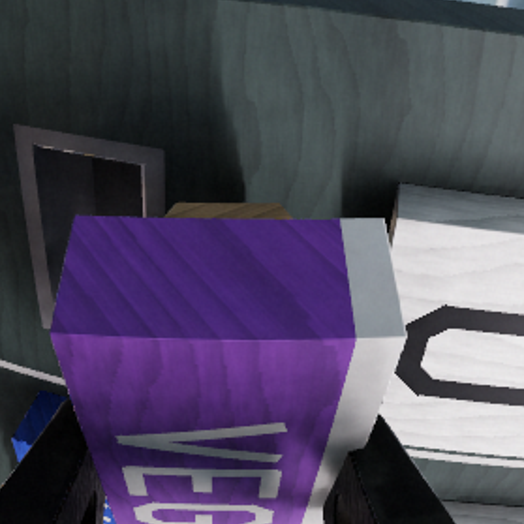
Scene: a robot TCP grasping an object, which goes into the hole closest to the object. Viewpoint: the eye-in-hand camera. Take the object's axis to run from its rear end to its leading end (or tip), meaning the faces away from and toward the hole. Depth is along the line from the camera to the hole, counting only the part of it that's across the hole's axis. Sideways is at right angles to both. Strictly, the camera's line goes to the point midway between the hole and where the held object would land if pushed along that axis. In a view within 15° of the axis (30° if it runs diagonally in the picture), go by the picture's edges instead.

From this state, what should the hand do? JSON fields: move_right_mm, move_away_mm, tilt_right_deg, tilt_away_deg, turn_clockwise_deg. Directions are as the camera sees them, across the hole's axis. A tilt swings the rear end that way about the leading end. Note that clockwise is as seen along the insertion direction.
{"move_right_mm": -22.8, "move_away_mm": 16.1, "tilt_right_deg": -17, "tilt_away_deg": -5, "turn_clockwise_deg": 0}
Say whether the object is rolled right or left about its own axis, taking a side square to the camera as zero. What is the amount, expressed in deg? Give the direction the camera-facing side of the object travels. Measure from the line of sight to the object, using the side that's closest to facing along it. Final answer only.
0°
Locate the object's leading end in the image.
(227, 280)
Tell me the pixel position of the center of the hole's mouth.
(94, 251)
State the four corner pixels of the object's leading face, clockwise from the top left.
(172, 198), (284, 200), (270, 343), (181, 342)
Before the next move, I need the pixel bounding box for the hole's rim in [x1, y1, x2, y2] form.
[34, 146, 149, 341]
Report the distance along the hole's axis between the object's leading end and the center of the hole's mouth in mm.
8 mm
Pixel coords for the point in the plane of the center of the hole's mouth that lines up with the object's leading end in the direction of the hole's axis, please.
(238, 252)
